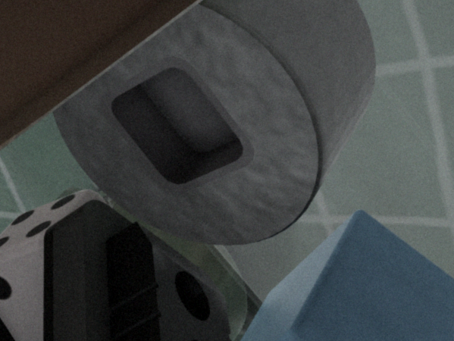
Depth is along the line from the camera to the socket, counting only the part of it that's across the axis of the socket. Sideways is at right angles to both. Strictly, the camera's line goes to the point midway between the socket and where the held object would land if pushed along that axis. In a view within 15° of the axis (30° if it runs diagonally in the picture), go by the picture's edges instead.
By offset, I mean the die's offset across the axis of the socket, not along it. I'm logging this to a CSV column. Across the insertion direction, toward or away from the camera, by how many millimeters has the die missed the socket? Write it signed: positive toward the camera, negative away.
1.9
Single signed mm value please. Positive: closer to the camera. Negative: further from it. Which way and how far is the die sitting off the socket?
1.9
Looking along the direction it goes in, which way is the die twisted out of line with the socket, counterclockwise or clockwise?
It's twisted 7° clockwise out of line.
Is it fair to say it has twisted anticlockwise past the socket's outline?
No
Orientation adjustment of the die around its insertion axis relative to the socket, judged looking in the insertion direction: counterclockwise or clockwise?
counterclockwise
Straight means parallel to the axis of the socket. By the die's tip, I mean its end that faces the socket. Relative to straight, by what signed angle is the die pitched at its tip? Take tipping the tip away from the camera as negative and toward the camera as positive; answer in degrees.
-13°
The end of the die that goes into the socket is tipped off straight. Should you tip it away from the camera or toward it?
toward
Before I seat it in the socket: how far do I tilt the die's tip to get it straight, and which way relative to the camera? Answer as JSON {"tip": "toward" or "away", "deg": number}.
{"tip": "toward", "deg": 13}
